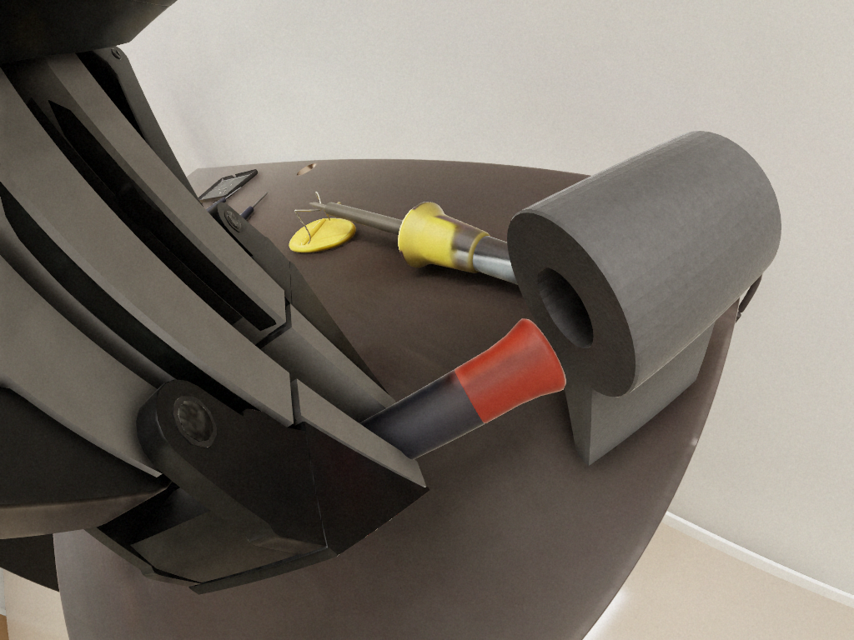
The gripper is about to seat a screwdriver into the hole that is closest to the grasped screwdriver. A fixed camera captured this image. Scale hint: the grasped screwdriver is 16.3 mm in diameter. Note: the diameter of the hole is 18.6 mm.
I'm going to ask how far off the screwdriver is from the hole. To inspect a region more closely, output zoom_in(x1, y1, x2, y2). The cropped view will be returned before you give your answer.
zoom_in(360, 150, 760, 550)
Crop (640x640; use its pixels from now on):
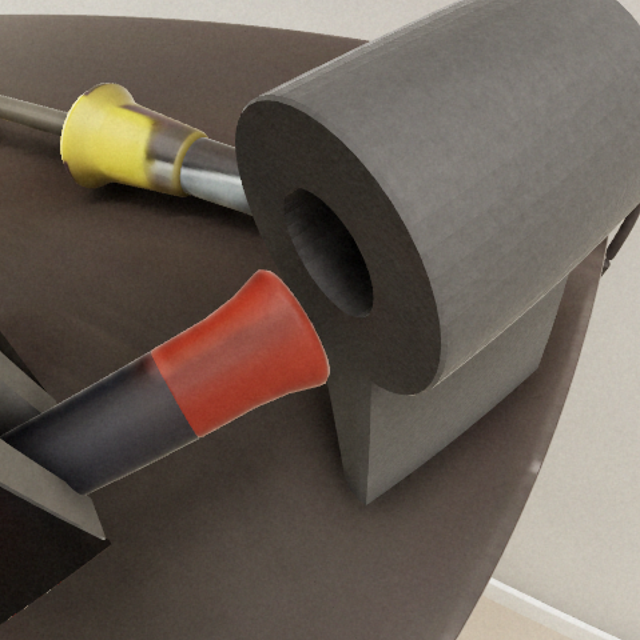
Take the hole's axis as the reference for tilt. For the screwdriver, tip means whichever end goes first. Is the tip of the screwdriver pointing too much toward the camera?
Yes
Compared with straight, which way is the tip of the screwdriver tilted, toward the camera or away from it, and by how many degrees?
Toward the camera, 5°
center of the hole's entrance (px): x=326, y=254
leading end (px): x=296, y=323
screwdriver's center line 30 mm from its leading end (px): x=86, y=442
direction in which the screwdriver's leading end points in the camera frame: [0.87, -0.49, -0.04]
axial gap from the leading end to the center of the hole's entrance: 7.8 mm
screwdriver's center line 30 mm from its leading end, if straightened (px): x=85, y=447
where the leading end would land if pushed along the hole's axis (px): x=345, y=292
